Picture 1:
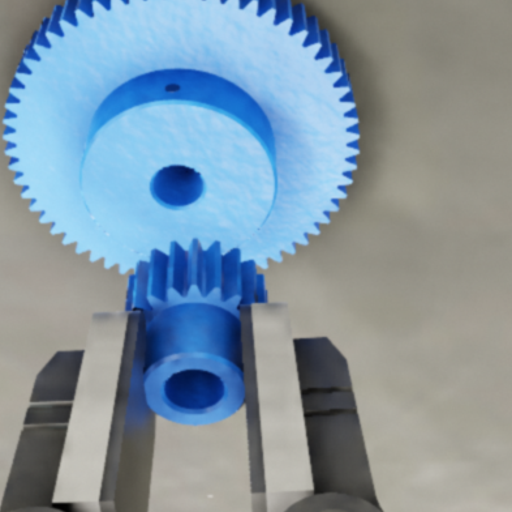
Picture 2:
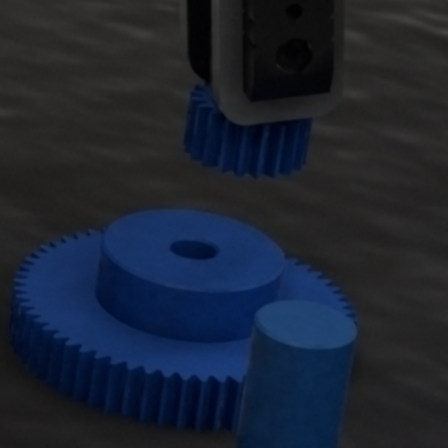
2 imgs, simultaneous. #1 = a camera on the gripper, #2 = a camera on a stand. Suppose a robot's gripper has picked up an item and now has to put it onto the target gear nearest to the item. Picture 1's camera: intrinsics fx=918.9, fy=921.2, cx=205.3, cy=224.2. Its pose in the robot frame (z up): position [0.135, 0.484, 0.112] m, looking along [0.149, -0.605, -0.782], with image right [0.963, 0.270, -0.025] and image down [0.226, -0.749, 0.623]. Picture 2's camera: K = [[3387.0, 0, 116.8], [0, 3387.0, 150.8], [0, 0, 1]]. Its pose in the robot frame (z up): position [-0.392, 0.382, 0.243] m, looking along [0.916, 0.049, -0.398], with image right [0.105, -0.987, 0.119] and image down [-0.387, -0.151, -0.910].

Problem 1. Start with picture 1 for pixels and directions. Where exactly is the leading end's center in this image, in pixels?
(197, 292)
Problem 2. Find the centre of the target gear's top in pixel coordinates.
(178, 187)
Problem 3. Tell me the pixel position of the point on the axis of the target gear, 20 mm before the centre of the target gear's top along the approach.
(171, 267)
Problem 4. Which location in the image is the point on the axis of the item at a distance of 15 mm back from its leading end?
(195, 364)
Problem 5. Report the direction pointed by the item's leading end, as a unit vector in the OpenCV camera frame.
[0.01, -0.63, 0.78]
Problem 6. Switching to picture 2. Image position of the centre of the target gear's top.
(193, 247)
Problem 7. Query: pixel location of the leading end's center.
(244, 154)
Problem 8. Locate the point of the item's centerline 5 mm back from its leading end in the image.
(248, 128)
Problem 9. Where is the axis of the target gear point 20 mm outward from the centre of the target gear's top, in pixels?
(208, 145)
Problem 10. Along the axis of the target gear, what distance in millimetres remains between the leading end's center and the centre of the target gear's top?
16.9 mm
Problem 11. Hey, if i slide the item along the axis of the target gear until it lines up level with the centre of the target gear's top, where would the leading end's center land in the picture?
(231, 240)
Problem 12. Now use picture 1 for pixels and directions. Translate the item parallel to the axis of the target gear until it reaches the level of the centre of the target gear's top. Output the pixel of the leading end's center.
(200, 224)
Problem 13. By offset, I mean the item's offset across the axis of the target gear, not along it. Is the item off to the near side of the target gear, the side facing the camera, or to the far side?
far
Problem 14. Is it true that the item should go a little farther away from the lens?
No
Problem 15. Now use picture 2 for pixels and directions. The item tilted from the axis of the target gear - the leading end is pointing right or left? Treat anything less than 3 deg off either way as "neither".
neither
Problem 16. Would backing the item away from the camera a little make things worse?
Yes
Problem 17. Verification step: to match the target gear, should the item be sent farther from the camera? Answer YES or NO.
NO
